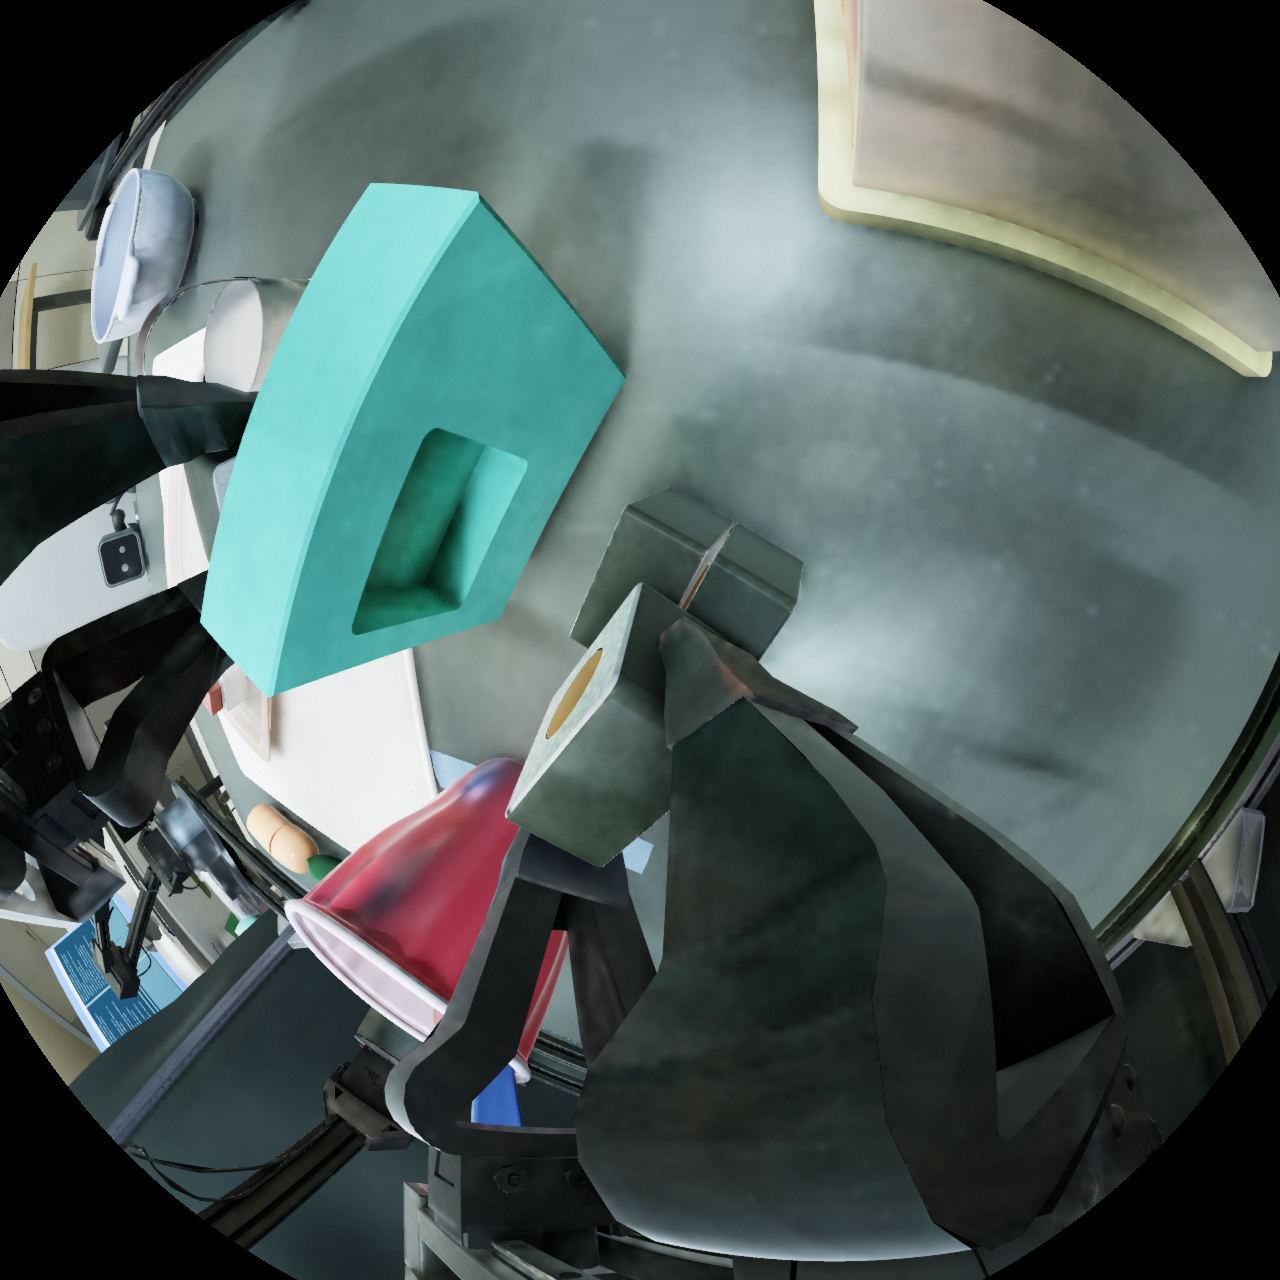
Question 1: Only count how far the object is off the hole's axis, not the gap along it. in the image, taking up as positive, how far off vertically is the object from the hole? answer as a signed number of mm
-12 mm

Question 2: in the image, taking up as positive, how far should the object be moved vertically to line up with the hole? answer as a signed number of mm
+12 mm

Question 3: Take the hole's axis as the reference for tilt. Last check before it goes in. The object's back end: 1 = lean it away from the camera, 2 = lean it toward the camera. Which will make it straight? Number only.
2

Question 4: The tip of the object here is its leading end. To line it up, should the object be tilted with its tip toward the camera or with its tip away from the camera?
Tilt it 14° with its tip away from the camera.

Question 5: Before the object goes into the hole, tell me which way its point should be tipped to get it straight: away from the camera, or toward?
Away

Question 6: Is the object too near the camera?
Yes
